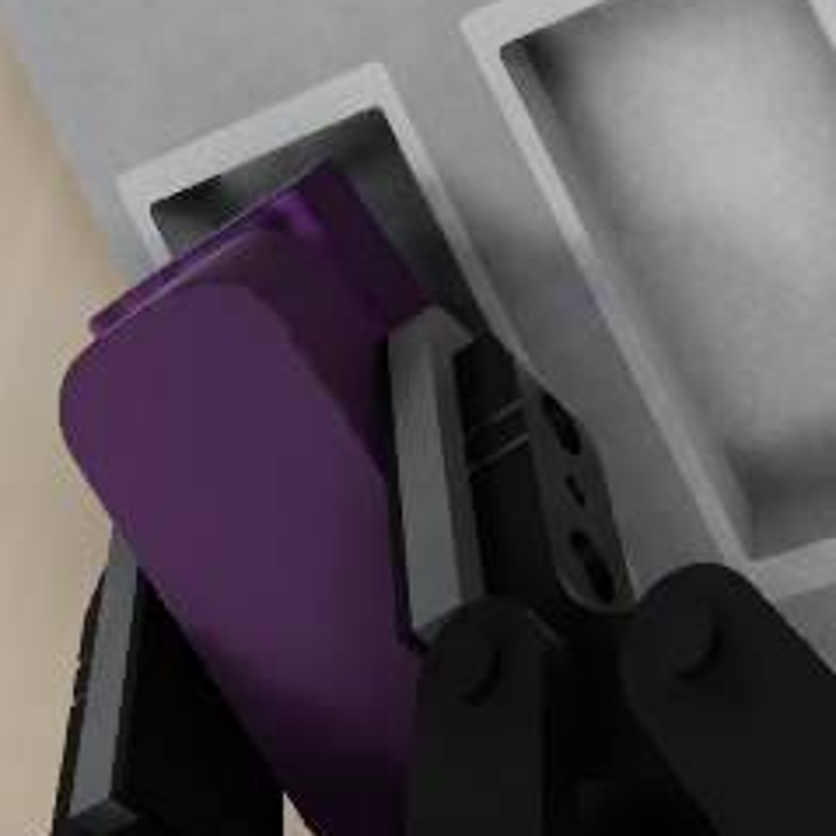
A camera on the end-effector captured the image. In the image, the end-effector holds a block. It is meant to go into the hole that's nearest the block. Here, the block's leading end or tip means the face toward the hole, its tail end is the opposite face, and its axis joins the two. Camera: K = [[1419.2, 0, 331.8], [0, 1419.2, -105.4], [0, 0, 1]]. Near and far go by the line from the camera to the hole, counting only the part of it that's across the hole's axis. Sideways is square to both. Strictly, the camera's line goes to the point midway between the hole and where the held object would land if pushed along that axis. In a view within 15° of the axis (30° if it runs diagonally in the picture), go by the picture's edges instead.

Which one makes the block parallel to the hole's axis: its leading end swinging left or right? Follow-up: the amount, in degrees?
Left, 1.6°

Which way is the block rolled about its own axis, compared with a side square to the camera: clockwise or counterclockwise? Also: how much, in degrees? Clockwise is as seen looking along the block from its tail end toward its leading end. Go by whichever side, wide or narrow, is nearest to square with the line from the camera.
Clockwise, 24.3°

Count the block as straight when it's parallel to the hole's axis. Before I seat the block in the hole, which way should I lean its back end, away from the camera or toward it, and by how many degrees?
Away from the camera, by 1.6 degrees.

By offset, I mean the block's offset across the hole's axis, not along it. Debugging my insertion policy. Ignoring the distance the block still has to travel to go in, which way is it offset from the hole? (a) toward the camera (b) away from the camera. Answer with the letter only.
b

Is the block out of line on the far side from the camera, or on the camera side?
On the far side from the camera, 3.2 mm.

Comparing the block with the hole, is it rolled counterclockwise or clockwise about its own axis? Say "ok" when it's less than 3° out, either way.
Counterclockwise

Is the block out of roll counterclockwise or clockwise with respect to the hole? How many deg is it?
Counterclockwise, 9.5°

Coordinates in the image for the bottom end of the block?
[378, 439]

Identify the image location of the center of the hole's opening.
[377, 397]

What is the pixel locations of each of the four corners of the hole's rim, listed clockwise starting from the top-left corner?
[146, 206], [380, 100], [626, 602], [375, 681]

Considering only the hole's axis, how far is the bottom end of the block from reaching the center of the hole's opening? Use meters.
0.0026 m

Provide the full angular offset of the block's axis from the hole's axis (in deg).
2.3°
